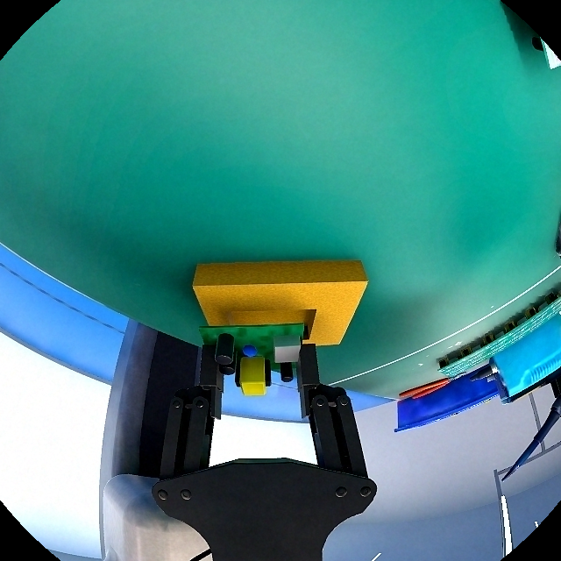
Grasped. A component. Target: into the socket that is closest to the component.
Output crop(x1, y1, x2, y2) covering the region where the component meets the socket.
crop(100, 190, 330, 420)
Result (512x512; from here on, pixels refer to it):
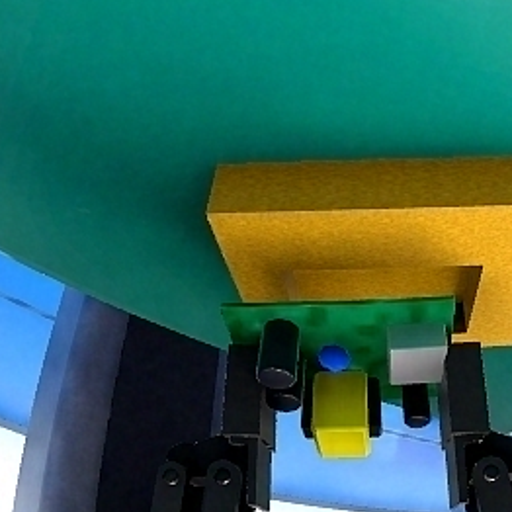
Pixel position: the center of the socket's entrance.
(383, 306)
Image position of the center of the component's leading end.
(342, 353)
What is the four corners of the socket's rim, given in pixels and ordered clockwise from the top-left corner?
(280, 270), (483, 264), (466, 333), (301, 338)
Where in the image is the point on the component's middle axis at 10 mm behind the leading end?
(342, 390)
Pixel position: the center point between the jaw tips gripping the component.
(355, 366)
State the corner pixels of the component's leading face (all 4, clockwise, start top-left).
(220, 302), (454, 294), (445, 392), (254, 397)
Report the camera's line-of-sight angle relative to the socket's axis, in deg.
61
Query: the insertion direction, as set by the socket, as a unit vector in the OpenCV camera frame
[-0.05, -0.76, 0.65]
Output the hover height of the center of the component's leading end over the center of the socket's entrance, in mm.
20.0
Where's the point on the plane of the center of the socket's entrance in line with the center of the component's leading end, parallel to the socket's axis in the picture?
(343, 279)
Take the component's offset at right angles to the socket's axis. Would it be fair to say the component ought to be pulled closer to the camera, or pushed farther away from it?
pushed
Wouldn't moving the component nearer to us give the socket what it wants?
No
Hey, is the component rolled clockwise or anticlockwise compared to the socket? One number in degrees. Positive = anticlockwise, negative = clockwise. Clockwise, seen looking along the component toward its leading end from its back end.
0
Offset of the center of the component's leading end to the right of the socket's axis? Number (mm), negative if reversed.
-9.9
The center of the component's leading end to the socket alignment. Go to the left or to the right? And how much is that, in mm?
9.9 mm right
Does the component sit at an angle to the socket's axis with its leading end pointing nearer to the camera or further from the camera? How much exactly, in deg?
13 deg further
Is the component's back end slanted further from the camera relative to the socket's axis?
No
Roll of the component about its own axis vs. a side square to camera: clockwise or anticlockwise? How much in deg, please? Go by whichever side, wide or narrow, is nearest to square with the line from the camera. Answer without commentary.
5 deg anticlockwise
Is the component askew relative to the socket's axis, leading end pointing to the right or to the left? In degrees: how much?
0 deg
